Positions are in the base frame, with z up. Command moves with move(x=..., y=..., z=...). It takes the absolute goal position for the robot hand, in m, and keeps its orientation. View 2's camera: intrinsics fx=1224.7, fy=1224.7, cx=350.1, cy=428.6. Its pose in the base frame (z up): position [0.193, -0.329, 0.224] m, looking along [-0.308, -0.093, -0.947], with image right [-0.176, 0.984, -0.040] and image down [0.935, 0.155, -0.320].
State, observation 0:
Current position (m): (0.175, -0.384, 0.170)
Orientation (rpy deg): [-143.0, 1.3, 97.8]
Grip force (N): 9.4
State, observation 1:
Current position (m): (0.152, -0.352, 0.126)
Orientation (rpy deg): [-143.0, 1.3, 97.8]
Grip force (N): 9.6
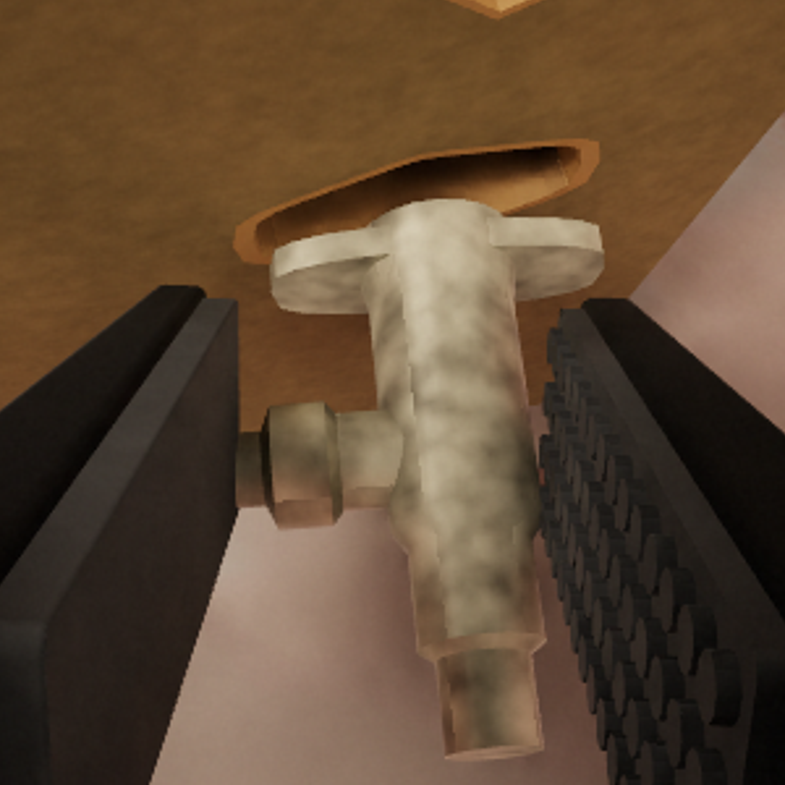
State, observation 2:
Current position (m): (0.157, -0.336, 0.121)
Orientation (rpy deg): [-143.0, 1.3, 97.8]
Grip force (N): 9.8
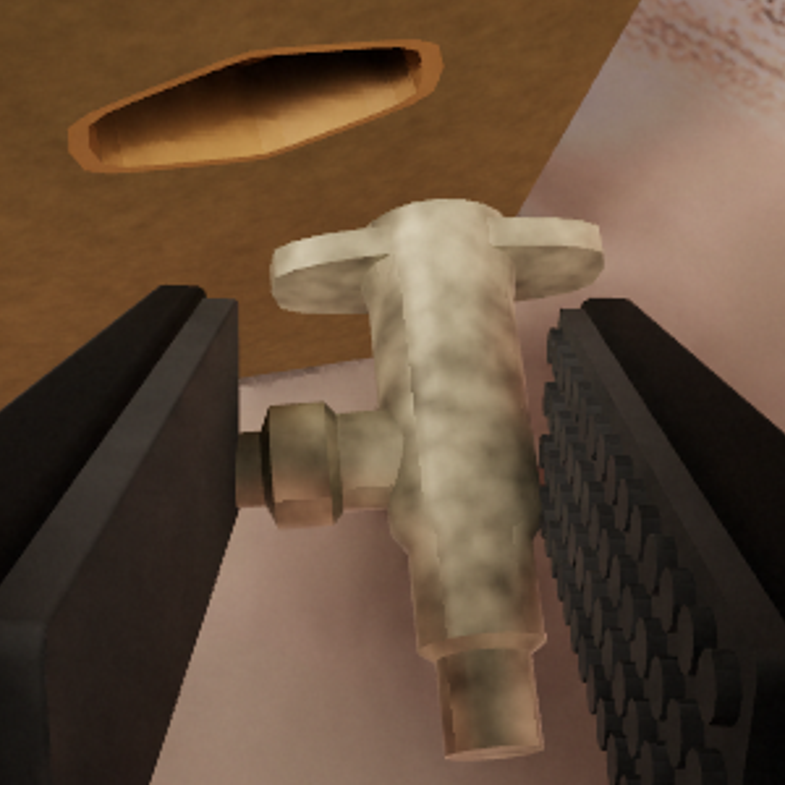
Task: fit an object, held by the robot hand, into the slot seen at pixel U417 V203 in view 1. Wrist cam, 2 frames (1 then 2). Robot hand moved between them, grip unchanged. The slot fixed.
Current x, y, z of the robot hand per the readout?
(0.157, -0.336, 0.121)

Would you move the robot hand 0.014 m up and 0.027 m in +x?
move(x=0.184, y=-0.336, z=0.135)

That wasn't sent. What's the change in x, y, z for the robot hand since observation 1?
(0.005, 0.016, -0.005)
